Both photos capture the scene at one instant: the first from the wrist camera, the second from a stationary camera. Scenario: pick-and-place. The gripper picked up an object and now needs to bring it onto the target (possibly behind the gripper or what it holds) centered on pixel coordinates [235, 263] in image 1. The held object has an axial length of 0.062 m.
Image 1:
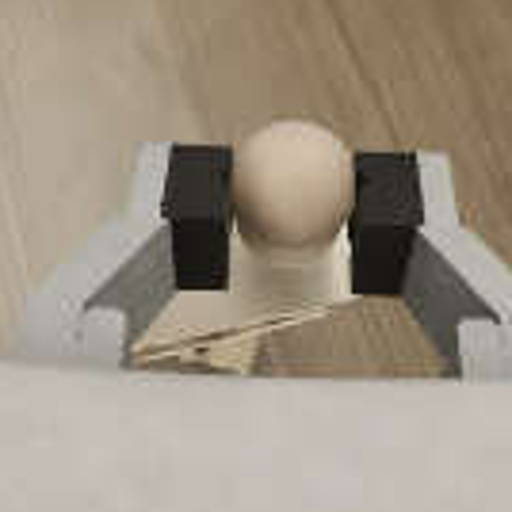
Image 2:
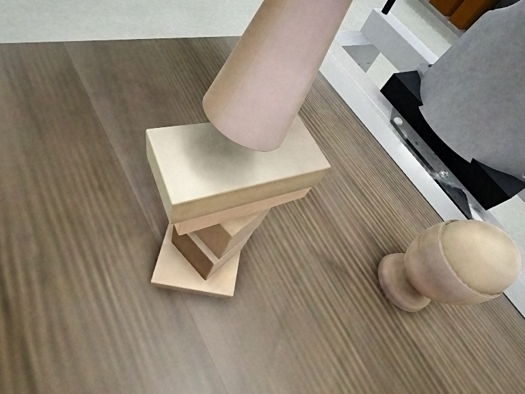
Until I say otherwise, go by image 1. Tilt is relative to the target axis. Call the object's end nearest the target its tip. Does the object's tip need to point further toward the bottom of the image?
Yes

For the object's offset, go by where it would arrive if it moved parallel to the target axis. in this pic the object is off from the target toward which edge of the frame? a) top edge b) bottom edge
a

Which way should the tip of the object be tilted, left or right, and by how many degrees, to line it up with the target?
Left, 9 degrees

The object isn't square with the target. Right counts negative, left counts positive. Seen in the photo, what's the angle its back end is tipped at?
9°

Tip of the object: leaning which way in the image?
Right

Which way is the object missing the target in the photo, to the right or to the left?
It's missing it to the right.

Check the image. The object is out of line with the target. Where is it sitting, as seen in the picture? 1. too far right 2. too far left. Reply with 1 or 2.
1

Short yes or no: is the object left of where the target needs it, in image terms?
No
